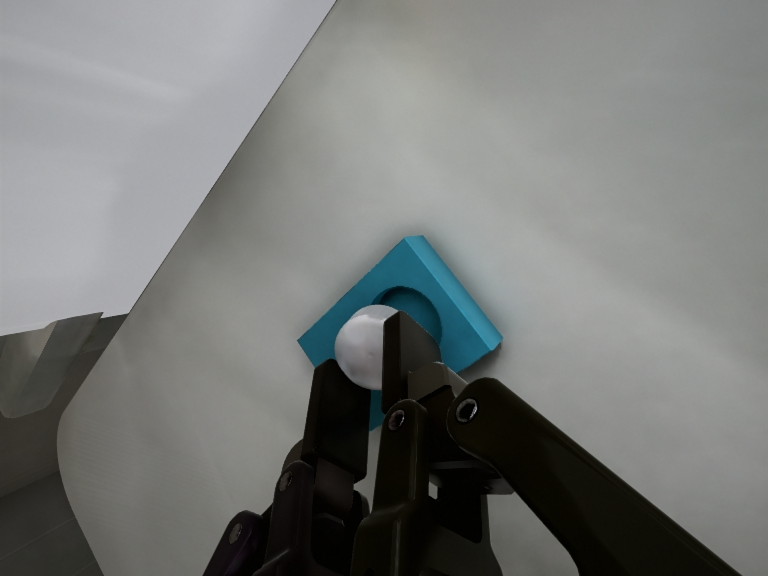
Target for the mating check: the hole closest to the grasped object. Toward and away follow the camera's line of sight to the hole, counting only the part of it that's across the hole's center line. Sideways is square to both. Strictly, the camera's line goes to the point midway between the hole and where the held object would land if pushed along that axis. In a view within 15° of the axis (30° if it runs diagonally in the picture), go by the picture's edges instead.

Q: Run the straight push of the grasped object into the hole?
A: No. Tilt the grasped object's back end 12° toward the top of the picture and 6° further from the camera, pivoting on its leading end. Then push it straight in.
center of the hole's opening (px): [402, 327]
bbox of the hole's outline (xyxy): [366, 286, 441, 367]
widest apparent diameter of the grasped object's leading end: 76 px
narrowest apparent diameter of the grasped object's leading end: 67 px
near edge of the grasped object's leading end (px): [411, 323]
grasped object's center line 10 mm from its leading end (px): [372, 352]
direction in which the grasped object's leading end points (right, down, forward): [0.28, -0.28, 0.92]
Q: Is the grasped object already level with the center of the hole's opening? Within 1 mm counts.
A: no
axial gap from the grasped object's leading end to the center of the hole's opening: 15.9 mm
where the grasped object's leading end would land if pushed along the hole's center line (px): [400, 330]
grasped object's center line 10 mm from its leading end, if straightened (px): [367, 348]
